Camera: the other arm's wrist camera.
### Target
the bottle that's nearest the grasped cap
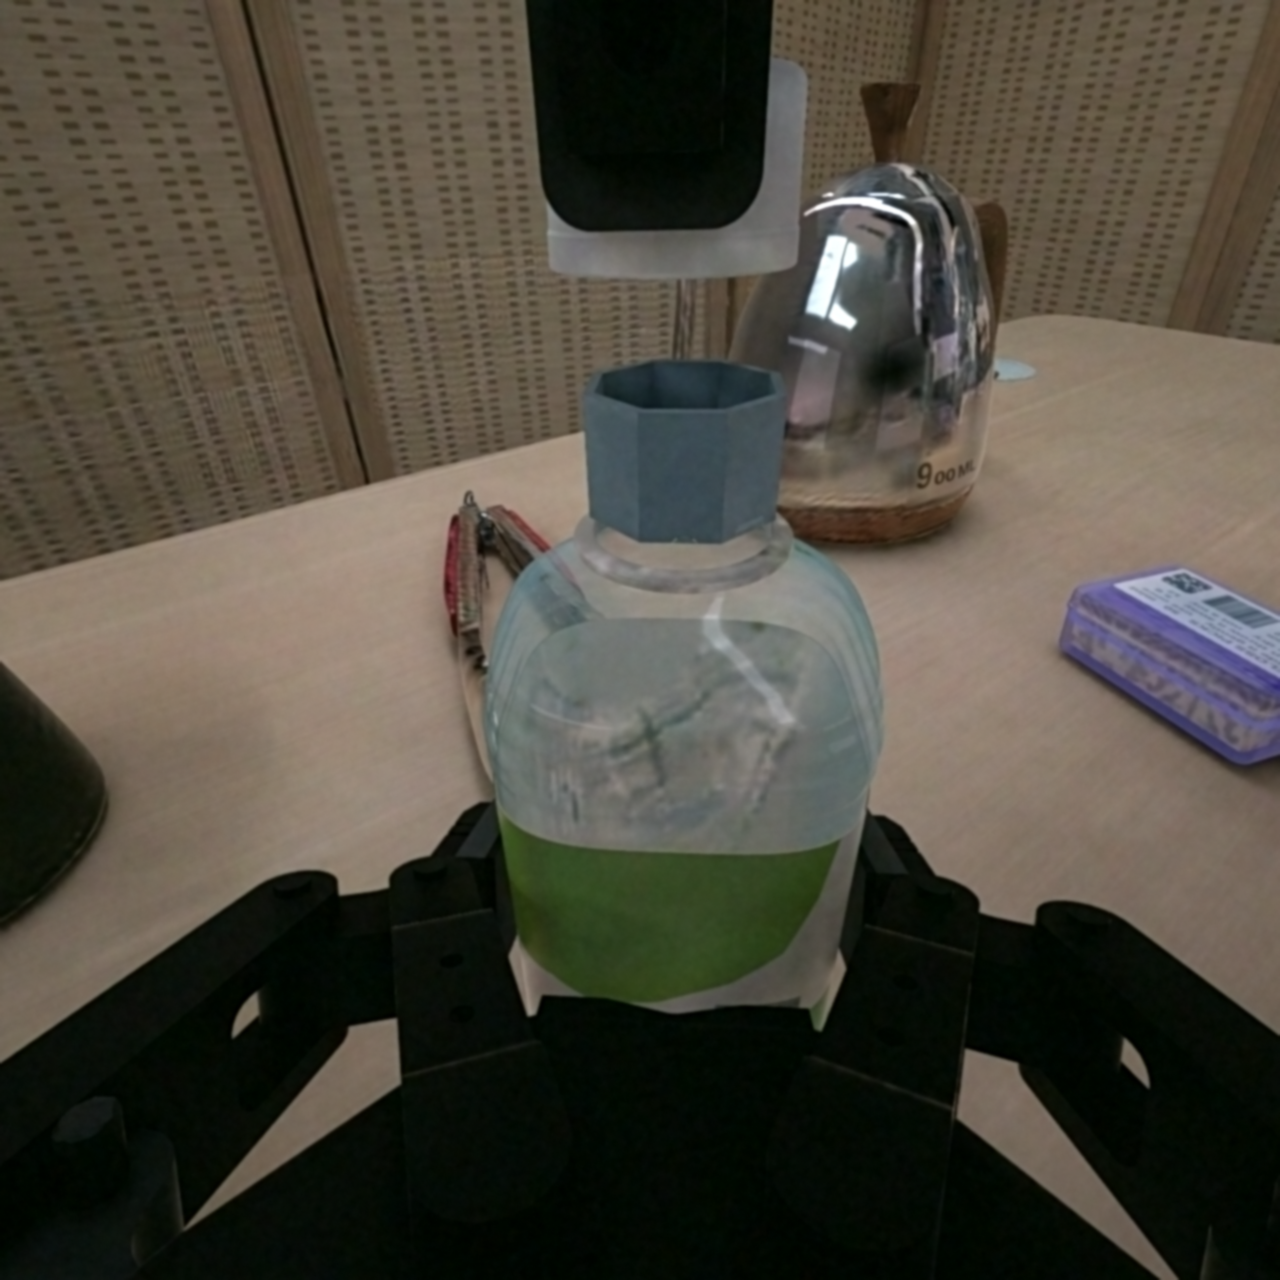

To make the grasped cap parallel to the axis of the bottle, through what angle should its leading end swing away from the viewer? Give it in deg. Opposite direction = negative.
+2
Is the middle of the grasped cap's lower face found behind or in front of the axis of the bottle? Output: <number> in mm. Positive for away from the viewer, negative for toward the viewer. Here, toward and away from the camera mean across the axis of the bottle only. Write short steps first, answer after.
Leading end at (672, 265), bottle at (685, 382)
Gap along the axis ≈ 12.6 mm
Pushed straight on, it lands at (671, 365)
Its miss has a component of 17.4 px away from the viewer
Scale that way ≈ 1.92 px/mm
Offset = 17.4 / 1.92 = 9.1 mm
Answer: +9.1
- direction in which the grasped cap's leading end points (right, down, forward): [0.02, 0.84, 0.55]
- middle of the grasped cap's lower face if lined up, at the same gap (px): (687, 275)
